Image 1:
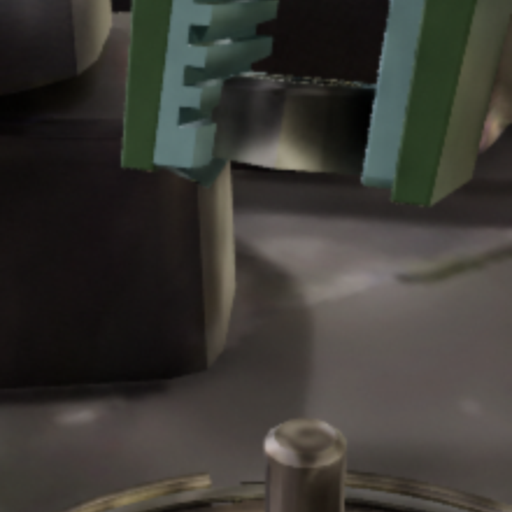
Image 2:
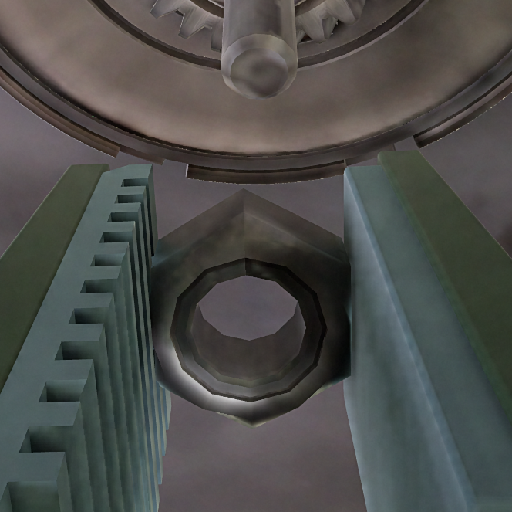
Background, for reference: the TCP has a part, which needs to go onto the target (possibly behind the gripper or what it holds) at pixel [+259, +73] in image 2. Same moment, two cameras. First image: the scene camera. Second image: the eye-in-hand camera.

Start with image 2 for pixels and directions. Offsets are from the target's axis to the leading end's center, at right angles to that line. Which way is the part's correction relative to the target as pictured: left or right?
Right

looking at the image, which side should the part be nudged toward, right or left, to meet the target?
right

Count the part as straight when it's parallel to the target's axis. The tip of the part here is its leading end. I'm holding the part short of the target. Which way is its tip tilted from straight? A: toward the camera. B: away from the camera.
B

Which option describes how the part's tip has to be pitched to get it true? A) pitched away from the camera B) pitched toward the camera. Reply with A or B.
B
